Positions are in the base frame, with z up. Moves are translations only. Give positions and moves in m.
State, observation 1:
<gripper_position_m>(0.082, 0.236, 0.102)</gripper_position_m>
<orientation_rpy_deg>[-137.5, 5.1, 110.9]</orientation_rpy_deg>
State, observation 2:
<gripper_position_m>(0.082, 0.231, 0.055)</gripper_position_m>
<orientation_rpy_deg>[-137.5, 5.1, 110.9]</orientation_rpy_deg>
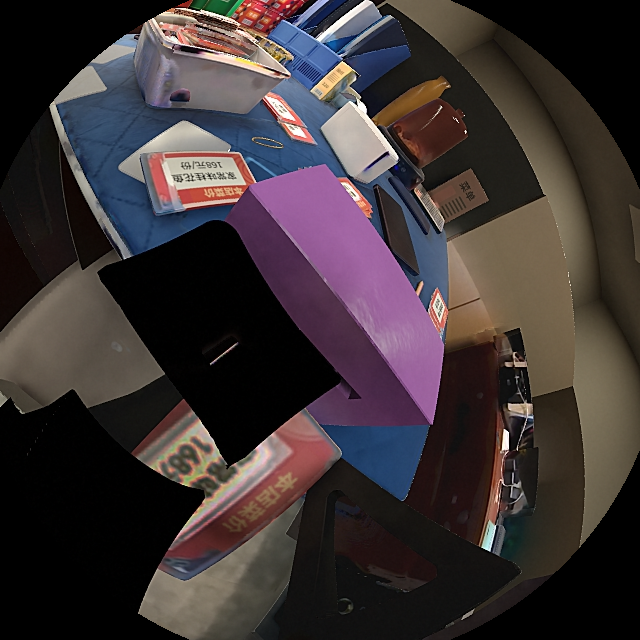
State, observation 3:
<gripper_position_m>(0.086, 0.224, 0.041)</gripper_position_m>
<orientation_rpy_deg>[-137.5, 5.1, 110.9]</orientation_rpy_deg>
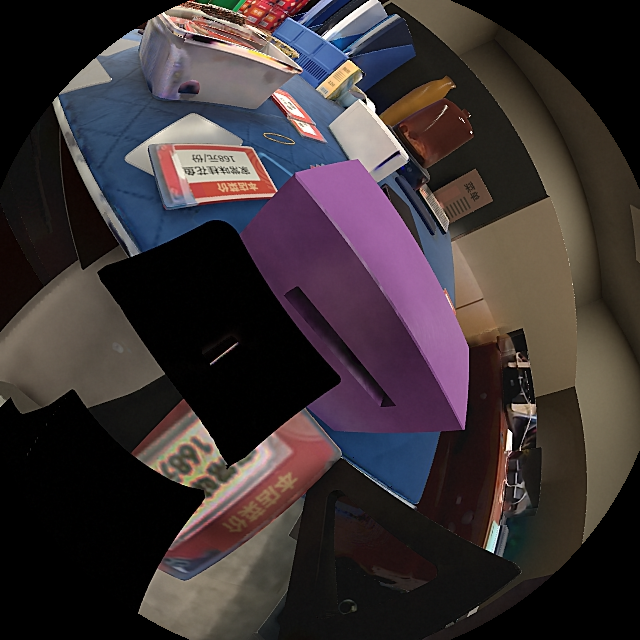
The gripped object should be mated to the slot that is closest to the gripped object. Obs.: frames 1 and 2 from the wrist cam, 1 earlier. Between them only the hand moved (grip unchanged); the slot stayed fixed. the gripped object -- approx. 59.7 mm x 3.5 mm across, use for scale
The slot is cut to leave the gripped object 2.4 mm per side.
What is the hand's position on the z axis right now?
0.041
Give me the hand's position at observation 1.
(0.082, 0.236, 0.102)
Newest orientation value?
[-137.5, 5.1, 110.9]
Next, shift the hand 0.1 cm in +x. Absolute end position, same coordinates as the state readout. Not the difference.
(0.087, 0.224, 0.041)
